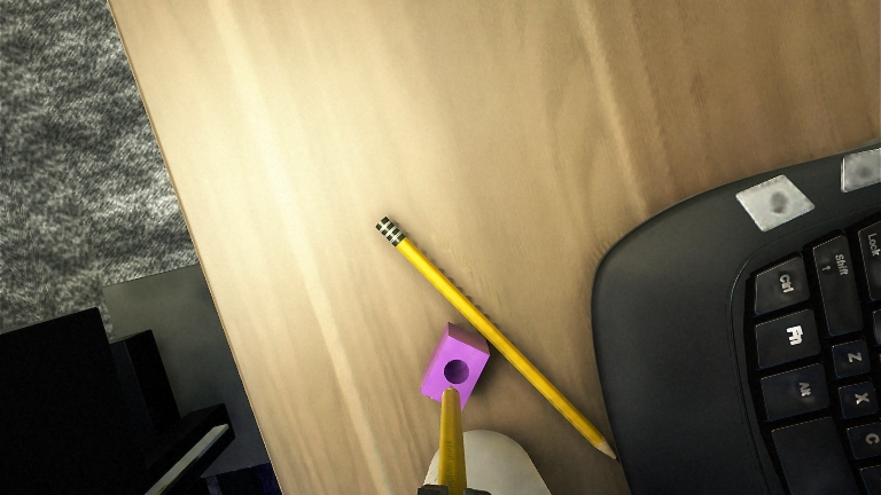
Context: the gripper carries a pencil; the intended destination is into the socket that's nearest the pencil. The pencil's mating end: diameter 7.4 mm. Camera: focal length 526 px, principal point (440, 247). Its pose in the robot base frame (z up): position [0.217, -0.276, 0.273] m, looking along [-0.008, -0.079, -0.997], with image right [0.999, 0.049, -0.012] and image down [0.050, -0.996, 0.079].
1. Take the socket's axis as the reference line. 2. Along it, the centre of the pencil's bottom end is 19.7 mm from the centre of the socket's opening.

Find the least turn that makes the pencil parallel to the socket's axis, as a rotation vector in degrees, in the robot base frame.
[5, 1, 0]
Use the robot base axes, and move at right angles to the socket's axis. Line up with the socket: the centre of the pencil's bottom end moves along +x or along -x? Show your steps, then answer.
Move right ≈ 2.8 mm, along [1.00, 0.09, 0.00]
Move farther from the camera ≈ 0.0 mm, along [0.09, -1.00, 0.00]
x: 2.8 × 1.0 + 0.0 × 0.09 = 2.8 mm
=> +x
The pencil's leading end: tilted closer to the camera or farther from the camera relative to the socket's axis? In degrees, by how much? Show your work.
Leading end at (450, 386)
50 mm back along its center line: (451, 424)
If it were straight, that would be at (452, 436)
The difference has a component of 11.6 px closer to the camera
At about 2.84 px/mm, that's 11.6 / 2.84 = 4.1 mm
Its back end leans asin(4.1 / 50) = 5° that way, so its leading end points farther from the camera
=> Farther, 5°
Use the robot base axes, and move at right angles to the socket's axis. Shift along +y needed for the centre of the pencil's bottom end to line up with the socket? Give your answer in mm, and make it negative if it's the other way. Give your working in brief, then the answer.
Move right ≈ 2.8 mm, along [1.00, 0.09, 0.00]
Move farther from the camera ≈ 0.0 mm, along [0.09, -1.00, 0.00]
y: 2.8 × 0.09 + 0.0 × -1.0 = 0.3 mm
=> 0.3
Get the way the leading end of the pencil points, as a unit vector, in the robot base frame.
[0.01, -0.08, -1.00]
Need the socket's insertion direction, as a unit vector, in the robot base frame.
[0.00, 0.00, -1.00]
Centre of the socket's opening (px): (456, 371)
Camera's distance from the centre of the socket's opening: 25.6 cm
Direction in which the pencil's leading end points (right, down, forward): [0.02, 0.00, 1.00]
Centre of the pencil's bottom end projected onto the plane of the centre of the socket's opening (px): (450, 372)
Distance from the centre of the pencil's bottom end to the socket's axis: 2.8 mm
